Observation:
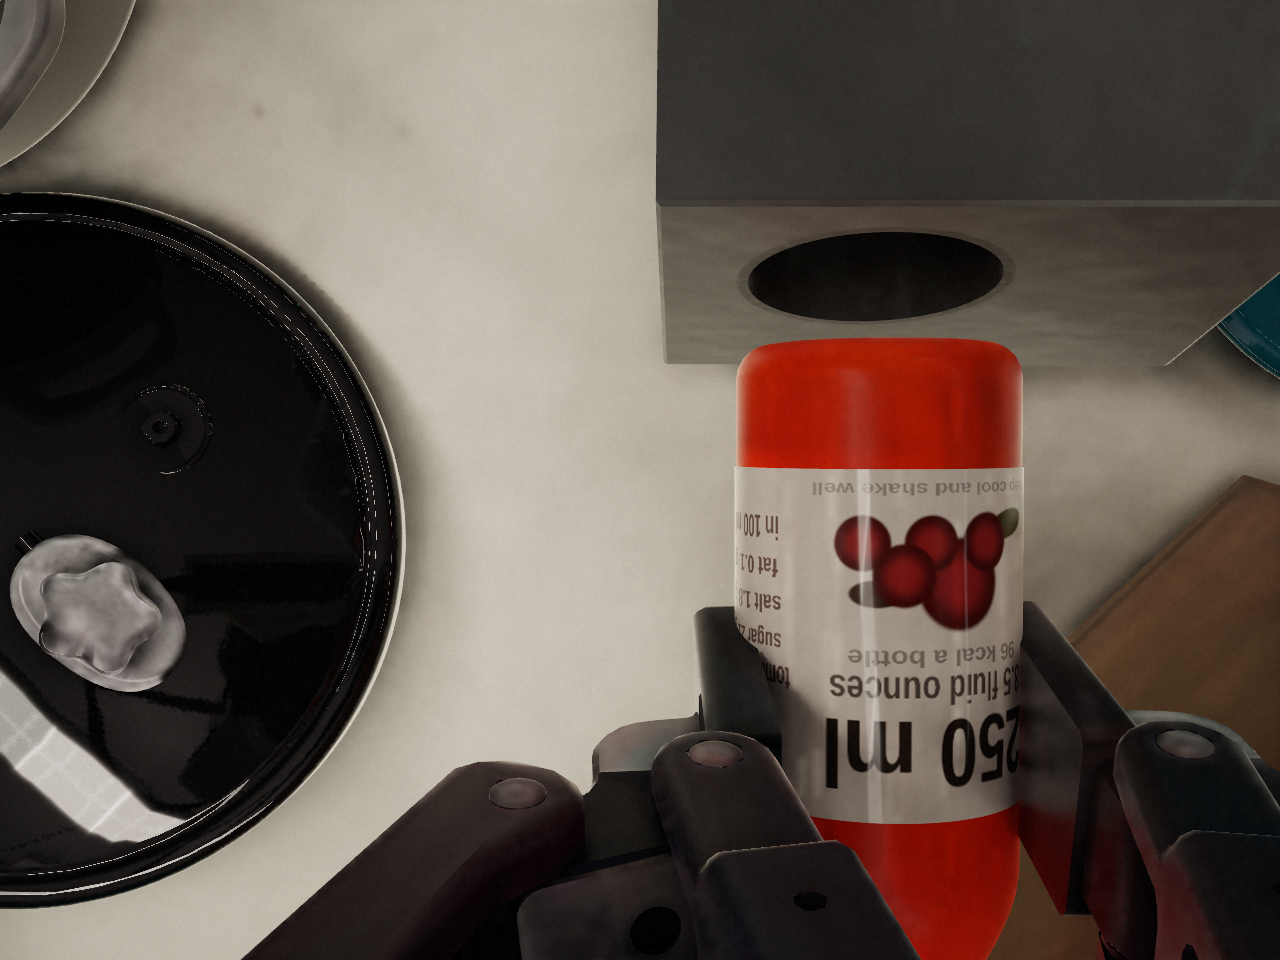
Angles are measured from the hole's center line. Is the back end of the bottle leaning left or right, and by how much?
Left, 2°
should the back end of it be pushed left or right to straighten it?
right
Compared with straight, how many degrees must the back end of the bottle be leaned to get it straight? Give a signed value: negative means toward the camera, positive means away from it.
-13°
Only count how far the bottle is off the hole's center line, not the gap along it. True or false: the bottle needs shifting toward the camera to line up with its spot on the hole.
False
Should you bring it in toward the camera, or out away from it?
Out away from it
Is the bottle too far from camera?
No
